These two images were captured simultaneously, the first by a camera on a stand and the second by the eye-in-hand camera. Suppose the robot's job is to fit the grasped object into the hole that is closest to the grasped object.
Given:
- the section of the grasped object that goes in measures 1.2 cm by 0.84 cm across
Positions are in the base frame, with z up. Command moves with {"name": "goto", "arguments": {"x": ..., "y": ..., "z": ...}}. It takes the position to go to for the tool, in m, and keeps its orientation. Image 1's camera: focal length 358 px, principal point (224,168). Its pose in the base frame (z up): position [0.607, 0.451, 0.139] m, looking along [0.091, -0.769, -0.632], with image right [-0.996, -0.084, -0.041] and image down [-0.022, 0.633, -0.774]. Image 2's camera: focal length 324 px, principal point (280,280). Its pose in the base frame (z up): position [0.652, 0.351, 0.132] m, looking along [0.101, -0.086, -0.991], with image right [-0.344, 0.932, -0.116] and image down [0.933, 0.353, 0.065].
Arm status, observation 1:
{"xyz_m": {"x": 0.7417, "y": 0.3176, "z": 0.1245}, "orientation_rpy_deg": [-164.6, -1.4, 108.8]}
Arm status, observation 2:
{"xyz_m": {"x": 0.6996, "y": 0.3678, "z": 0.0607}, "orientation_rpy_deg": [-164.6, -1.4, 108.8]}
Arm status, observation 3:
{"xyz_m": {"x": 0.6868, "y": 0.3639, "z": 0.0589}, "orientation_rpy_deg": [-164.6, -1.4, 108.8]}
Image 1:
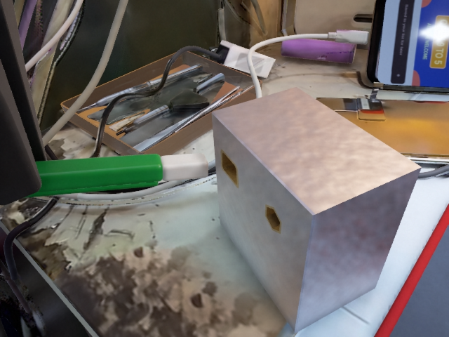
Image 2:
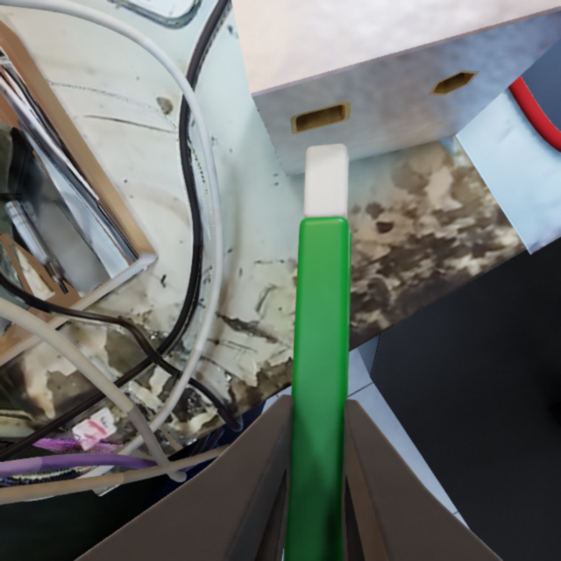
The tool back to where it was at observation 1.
{"name": "goto", "arguments": {"x": 0.7417, "y": 0.3176, "z": 0.1245}}
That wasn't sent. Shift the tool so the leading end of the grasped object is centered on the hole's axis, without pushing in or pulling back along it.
{"name": "goto", "arguments": {"x": 0.6867, "y": 0.3641, "z": 0.0536}}
